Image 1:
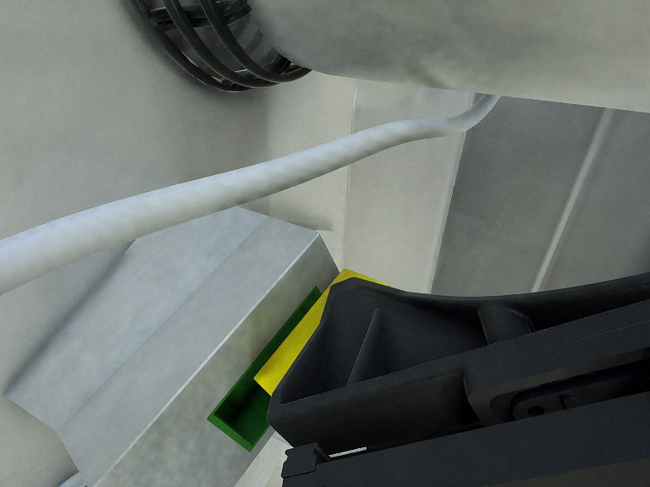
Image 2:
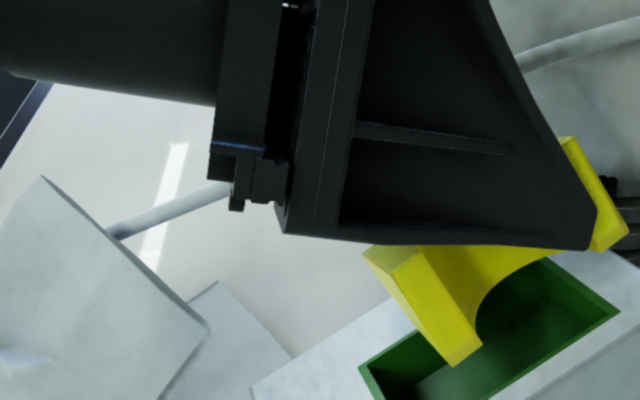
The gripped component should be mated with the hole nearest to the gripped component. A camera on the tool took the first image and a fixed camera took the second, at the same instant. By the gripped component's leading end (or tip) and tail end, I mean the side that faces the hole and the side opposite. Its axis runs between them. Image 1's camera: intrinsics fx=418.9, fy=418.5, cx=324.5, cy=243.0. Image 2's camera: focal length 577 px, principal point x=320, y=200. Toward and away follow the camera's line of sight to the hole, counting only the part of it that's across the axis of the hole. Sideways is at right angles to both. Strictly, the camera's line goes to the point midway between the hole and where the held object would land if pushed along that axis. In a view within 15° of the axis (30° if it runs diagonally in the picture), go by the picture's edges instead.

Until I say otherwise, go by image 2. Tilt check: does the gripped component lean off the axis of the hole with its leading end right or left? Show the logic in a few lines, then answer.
Leading end at x=513, y=283
10 mm back along its center line: x=497, y=257
If it were straight, that would be at x=503, y=259
The difference has a component of 4.8 px left
At about 3.56 px/mm, that's 4.8 / 3.56 = 1.3 mm
Its tail end leans asin(1.3 / 10) = 7° that way, so its leading end points right
=> right
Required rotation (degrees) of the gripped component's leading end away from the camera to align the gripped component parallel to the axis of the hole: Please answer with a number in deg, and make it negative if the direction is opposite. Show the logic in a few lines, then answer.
If it were straight, the gripped component would be seen about 47° from end-on
It's seen about 59° from end-on
Its tail end leans 59 - 47 = 12° away from the camera, so its leading end points towards the camera
=> 12
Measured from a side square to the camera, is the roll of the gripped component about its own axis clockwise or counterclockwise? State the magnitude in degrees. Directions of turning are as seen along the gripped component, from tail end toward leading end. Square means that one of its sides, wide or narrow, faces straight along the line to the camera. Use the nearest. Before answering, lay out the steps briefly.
Across its leading end, its midline runs from x=431, y=346 to x=593, y=221
Square to the camera, that would run from x=423, y=332 to x=610, y=230
So it's rolled about 16° counterclockwise
=> counterclockwise, 16°
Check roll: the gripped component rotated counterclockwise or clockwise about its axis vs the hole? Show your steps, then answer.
Across its leading end, its midline runs from x=431, y=346 to x=593, y=221
Matched to the hole, that would run from x=429, y=344 to x=596, y=222
So it's rolled about 2° counterclockwise
=> counterclockwise
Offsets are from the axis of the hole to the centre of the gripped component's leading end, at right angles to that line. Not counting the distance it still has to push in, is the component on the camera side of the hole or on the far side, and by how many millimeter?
On the far side, 7.9 mm.
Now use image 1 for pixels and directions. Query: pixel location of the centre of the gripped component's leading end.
x=319, y=340
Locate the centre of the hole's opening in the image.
x=283, y=367
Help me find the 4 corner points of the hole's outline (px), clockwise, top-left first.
x=313, y=291, x=338, y=332, x=252, y=445, x=212, y=413
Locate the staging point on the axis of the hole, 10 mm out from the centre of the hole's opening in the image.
x=298, y=378
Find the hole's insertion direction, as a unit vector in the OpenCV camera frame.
[-0.72, -0.25, 0.65]
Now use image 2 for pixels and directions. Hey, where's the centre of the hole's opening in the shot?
x=478, y=341
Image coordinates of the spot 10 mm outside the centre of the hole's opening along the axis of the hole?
x=467, y=319
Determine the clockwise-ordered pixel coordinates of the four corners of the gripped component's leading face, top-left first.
x=412, y=326, x=563, y=212, x=630, y=232, x=453, y=368
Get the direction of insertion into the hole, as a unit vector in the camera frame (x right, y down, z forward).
[0.44, 0.76, 0.47]
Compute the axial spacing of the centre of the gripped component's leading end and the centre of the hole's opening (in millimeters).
8.9 mm
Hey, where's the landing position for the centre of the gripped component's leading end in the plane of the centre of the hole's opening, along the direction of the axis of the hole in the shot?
x=521, y=303
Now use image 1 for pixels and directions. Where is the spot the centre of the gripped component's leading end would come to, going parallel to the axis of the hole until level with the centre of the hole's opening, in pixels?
x=305, y=333
